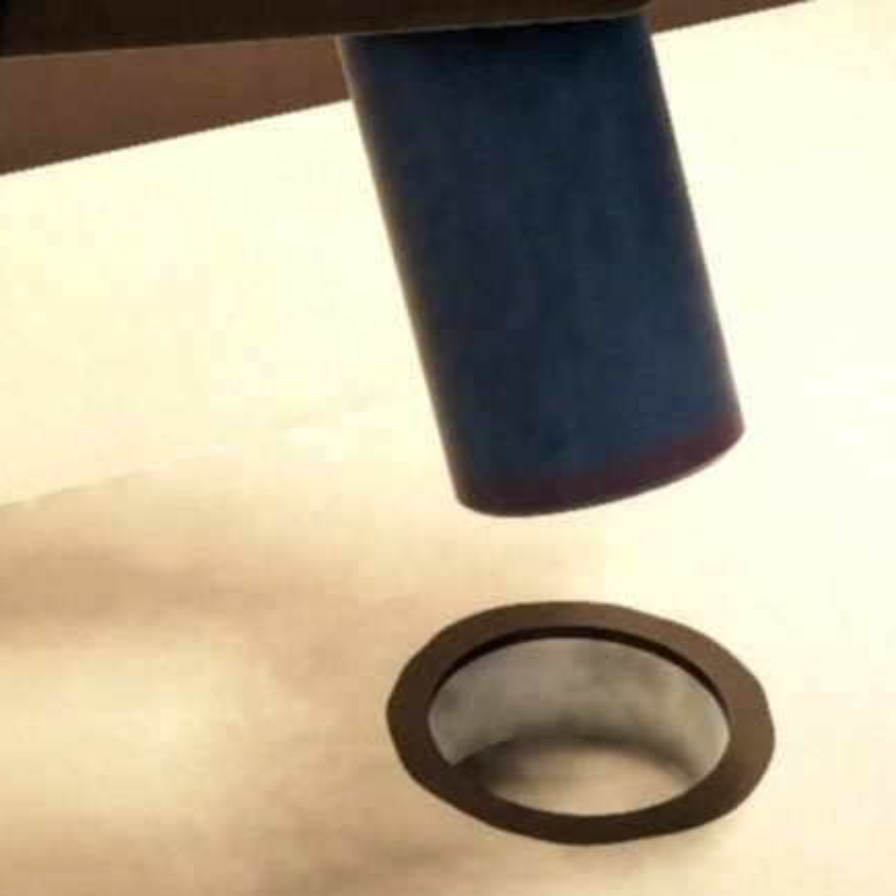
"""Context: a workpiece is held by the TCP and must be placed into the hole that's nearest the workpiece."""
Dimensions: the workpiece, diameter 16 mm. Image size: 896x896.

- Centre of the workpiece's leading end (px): (602, 469)
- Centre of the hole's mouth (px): (579, 717)
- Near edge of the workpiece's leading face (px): (582, 512)
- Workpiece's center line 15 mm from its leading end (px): (535, 202)
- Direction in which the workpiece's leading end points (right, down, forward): [0.23, 0.94, 0.25]
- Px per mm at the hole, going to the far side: 11.0
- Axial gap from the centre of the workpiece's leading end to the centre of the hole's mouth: 18.3 mm
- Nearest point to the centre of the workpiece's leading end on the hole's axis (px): (599, 452)
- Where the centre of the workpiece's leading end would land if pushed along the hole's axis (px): (582, 734)
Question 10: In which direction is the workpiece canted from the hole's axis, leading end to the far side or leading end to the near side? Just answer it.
Near side
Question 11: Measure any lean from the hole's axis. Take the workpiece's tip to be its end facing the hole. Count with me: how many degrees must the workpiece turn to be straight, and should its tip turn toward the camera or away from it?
20 degrees, away from the camera.
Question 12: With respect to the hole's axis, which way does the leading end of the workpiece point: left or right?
Right
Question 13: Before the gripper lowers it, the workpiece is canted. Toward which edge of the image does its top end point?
Left
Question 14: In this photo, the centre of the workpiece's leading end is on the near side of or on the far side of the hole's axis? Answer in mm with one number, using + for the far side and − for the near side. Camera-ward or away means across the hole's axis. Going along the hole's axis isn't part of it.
-1.5
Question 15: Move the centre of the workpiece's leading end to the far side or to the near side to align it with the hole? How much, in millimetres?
1.5 mm to the far side
